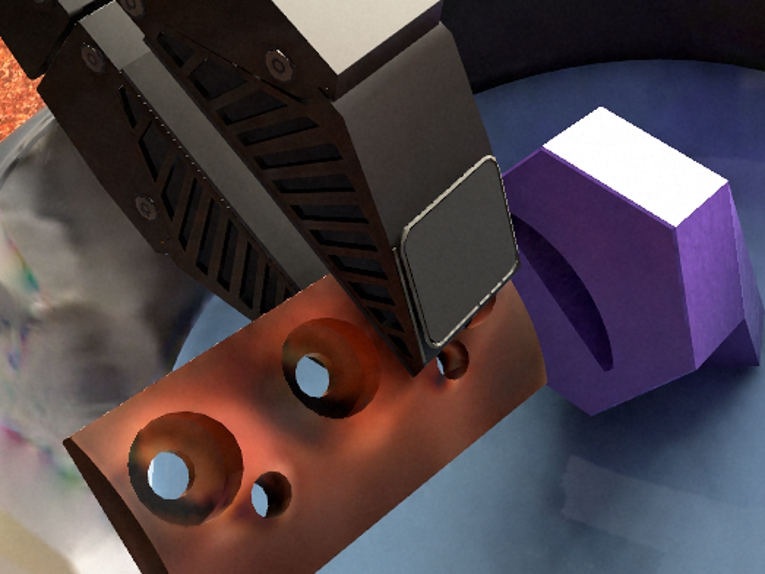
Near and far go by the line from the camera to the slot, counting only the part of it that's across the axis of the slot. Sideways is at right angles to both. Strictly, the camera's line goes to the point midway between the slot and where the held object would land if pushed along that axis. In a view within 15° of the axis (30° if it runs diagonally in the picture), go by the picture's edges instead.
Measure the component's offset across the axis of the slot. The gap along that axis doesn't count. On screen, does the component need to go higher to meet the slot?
No
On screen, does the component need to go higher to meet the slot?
No
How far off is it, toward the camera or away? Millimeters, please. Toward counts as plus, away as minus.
+16.9 mm
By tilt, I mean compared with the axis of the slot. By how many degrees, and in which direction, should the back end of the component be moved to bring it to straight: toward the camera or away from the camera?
5°, toward the camera
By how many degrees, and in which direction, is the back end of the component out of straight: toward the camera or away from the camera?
5°, away from the camera
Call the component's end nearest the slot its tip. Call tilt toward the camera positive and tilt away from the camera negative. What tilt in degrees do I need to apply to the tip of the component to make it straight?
-5°
